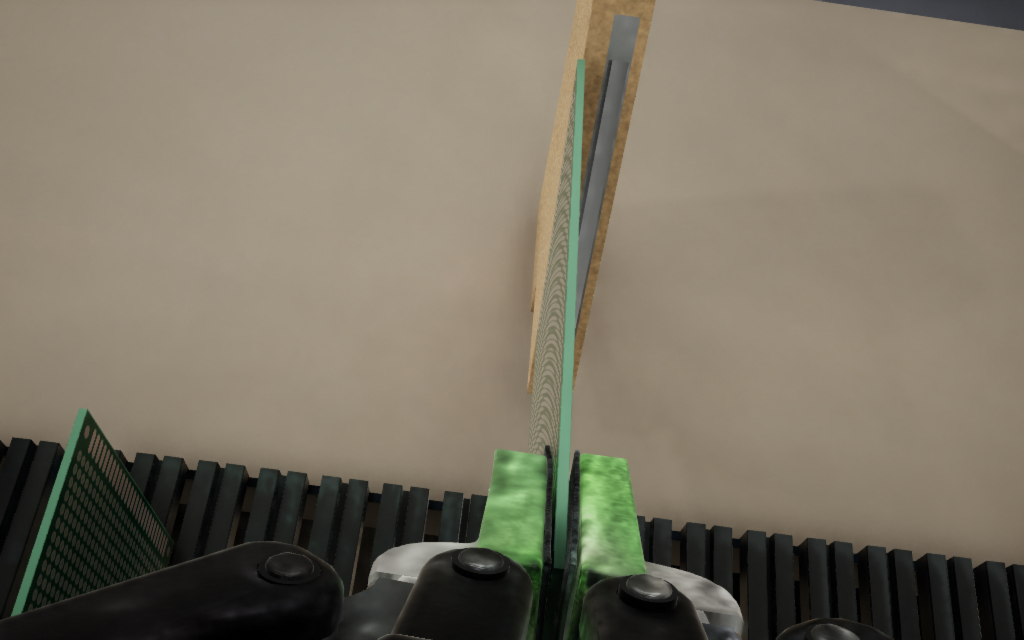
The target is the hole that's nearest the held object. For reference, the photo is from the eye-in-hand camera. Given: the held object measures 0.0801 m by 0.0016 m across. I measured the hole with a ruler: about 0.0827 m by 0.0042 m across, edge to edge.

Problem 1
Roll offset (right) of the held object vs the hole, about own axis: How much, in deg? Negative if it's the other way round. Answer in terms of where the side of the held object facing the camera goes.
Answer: -1
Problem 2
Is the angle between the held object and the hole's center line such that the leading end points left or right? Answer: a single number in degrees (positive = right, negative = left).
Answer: 0
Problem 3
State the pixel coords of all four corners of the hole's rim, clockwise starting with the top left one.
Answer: (608, 59), (629, 62), (571, 348), (555, 346)
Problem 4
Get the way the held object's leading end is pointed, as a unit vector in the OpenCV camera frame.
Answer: [0.07, -0.69, 0.72]
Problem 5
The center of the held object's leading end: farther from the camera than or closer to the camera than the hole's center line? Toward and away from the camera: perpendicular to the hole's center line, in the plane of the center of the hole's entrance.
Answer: closer
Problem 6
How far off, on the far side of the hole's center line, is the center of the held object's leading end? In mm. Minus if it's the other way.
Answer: -2.5
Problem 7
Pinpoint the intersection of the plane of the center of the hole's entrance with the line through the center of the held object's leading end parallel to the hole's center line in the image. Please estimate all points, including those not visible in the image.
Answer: (558, 210)
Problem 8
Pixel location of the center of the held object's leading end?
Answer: (558, 214)
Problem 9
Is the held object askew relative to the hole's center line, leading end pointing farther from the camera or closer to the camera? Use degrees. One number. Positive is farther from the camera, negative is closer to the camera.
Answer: -1
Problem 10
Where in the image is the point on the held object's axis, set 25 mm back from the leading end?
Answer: (553, 287)
